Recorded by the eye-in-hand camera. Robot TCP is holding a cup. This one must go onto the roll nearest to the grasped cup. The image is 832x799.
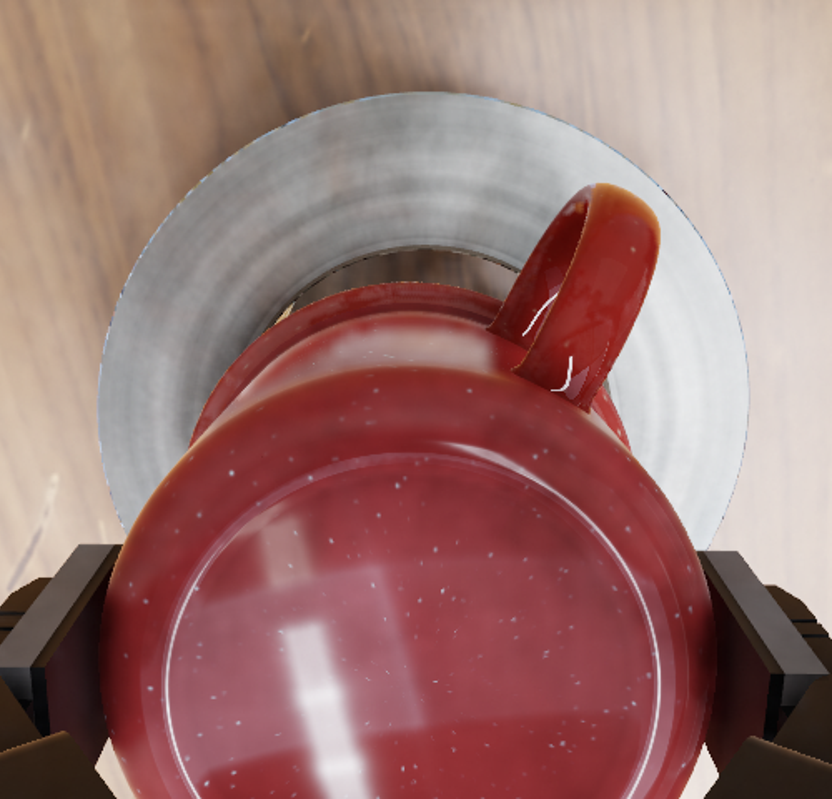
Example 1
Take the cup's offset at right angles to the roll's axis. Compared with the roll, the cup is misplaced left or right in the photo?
Left
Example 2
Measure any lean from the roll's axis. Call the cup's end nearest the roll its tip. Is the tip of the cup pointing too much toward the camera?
No
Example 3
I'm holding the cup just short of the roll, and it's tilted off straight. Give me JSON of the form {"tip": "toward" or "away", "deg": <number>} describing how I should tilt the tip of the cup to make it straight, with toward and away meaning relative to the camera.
{"tip": "toward", "deg": 4}
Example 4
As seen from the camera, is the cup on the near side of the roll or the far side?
far
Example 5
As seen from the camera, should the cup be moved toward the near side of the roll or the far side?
near
